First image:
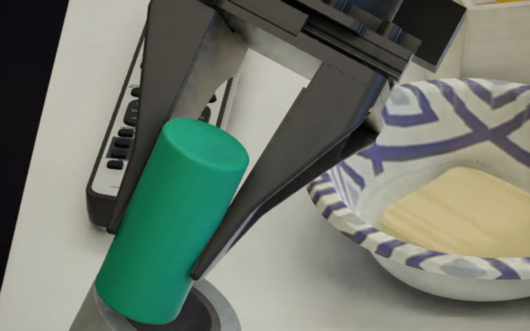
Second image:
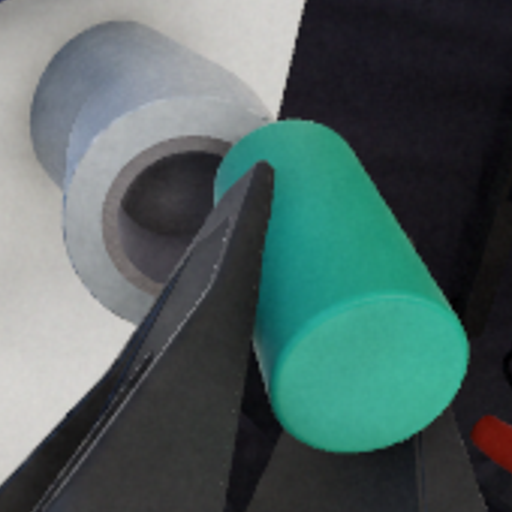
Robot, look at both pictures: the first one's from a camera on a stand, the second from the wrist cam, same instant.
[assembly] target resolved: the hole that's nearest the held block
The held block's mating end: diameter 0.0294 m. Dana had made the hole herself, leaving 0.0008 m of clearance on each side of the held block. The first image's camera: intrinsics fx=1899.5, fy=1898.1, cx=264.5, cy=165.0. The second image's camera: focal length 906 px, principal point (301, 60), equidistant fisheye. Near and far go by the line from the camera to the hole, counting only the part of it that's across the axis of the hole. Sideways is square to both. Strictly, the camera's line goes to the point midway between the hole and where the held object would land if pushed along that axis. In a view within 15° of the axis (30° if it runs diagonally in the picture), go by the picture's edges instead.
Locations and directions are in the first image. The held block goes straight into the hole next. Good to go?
No. Swing the held block's back end 3° right and 7° closer to the camera, pivoting on its leading end. Shift the held block 11.4 mm right and 17.2 mm farther from the camera. Then slide it straight in.
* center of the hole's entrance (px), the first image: (169, 310)
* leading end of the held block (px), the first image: (136, 298)
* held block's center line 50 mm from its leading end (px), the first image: (193, 171)
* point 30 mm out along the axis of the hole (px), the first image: (204, 245)
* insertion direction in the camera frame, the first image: [-0.41, 0.75, 0.52]
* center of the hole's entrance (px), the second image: (191, 222)
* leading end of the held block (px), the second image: (286, 186)
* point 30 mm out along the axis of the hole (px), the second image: (210, 282)
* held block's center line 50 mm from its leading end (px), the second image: (355, 333)
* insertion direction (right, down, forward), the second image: [-0.22, -0.19, 0.96]
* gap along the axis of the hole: 10.9 mm
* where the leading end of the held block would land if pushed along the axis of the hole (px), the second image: (275, 169)
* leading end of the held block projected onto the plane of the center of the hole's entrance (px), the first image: (123, 321)
